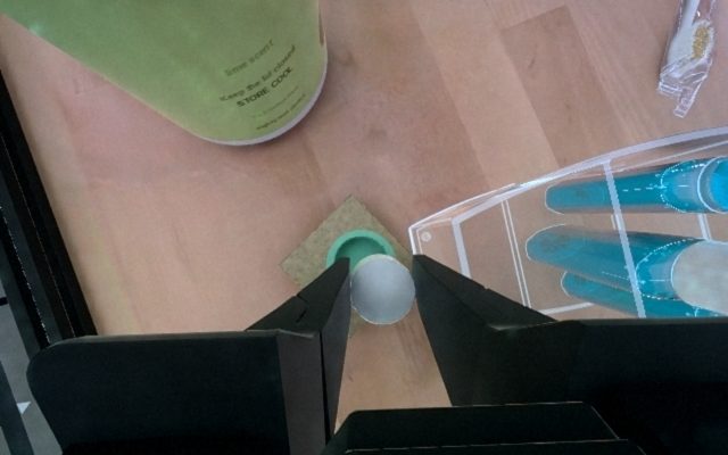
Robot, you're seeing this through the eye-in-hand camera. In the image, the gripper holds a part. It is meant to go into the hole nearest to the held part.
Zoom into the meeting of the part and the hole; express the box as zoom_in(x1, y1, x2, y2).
zoom_in(290, 200, 450, 360)
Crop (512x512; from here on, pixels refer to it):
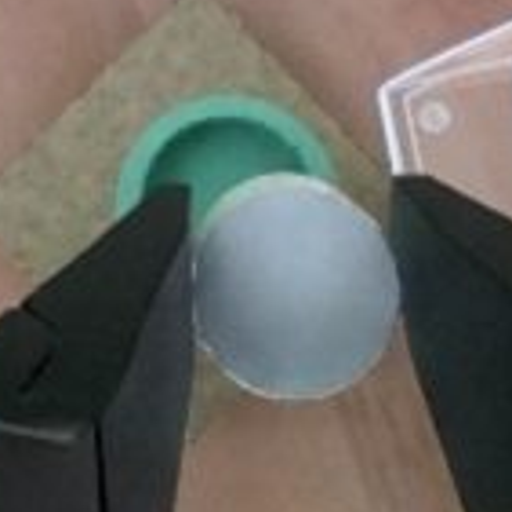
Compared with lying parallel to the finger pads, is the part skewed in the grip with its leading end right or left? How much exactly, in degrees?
0°
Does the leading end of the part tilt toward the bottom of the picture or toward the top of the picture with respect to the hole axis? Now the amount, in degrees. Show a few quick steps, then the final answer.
Leading end at [283, 267]
10 mm back along its center line: [290, 280]
If it were straight, that would be at [290, 281]
The difference has a component of 0.3 px toward the top of the picture
At about 8.99 px/mm, that's 0.3 / 8.99 = 0.0 mm
Its rear end leans asin(0.0 / 10) = 0° that way
=> 0°
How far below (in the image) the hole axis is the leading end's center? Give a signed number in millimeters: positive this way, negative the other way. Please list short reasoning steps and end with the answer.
Leading end at [283, 267], hole at [227, 208]
Gap along the axis ≈ 27.5 mm
Pushed straight in, it lands at [270, 239]
Its miss has a component of 31.7 px toward the bottom of the picture
Scale that way ≈ 6.56 px/mm
Offset = 31.7 / 6.56 = 4.8 mm
=> +4.8
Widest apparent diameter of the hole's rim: 188 px
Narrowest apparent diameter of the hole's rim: 184 px
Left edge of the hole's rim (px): [134, 208]
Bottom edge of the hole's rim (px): [227, 302]
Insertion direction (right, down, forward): [-0.02, 0.04, 1.00]
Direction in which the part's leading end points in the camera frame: [-0.02, 0.05, 1.00]
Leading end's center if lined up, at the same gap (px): [230, 227]
